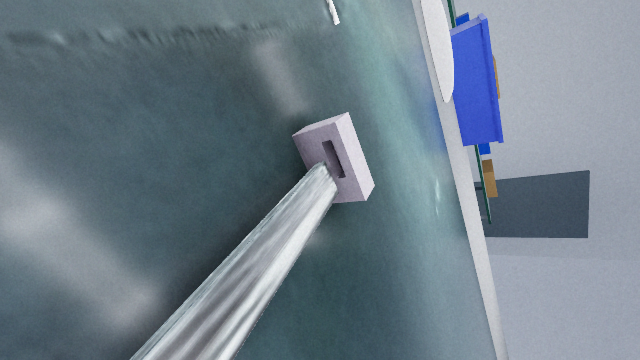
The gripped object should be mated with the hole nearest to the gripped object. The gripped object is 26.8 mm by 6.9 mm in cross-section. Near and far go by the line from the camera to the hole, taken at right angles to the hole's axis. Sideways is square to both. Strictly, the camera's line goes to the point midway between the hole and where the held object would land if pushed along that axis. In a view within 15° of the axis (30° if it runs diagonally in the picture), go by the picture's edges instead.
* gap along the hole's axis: 3 mm
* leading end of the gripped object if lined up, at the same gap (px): (332, 161)
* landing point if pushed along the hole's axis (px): (329, 176)
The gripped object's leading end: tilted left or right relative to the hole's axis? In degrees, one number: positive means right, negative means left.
-2.2
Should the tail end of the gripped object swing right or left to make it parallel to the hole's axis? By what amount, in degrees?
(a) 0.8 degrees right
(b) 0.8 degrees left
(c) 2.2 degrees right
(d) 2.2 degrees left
d
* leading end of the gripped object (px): (328, 178)
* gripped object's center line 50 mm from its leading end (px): (293, 222)
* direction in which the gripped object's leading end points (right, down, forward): [0.39, -0.48, 0.78]
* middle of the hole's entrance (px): (333, 160)
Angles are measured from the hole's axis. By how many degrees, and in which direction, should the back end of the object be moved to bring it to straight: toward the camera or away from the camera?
3.9°, away from the camera
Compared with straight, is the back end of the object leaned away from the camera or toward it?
Toward the camera
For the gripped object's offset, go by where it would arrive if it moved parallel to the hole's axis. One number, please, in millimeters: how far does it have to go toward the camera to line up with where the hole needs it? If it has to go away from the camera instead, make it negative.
+13 mm
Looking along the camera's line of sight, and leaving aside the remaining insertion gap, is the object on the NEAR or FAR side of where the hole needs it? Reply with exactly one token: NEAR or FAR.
FAR
